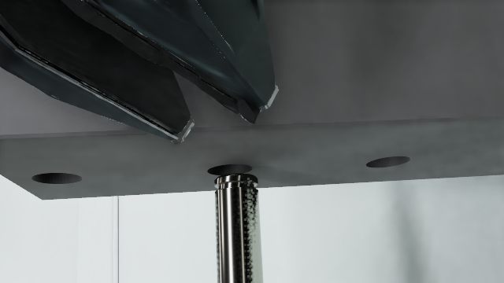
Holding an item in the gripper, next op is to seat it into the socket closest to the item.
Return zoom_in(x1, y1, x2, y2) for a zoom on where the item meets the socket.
zoom_in(150, 83, 350, 283)
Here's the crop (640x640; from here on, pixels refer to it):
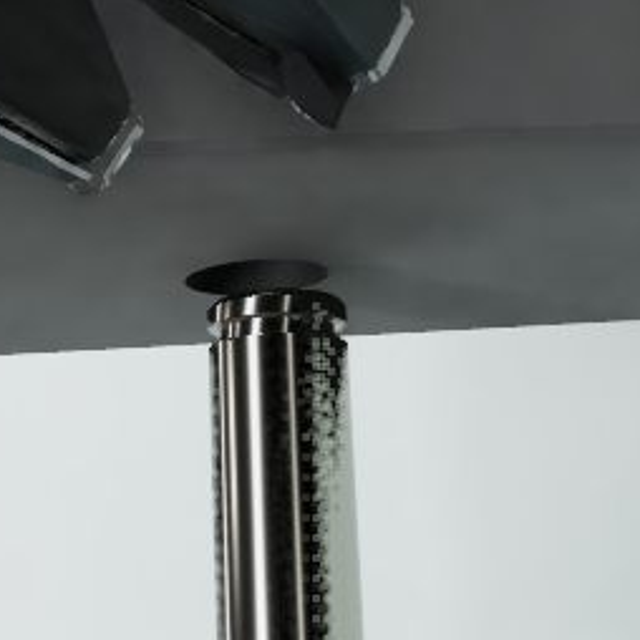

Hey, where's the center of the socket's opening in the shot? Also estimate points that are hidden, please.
(257, 278)

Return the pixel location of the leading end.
(276, 303)

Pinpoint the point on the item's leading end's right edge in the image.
(345, 300)

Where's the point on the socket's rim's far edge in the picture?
(258, 294)

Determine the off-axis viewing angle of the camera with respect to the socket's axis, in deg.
76.1 deg

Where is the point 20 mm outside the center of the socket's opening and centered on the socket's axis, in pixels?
(272, 508)

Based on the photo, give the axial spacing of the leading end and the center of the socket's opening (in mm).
3 mm

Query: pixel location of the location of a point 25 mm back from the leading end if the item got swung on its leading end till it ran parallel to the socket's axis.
(297, 602)

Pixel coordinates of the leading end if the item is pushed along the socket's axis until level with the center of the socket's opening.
(274, 272)

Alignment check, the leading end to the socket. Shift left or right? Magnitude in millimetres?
Left, 2 mm

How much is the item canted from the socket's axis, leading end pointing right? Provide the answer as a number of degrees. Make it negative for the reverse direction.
+1.6

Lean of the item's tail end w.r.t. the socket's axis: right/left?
Left
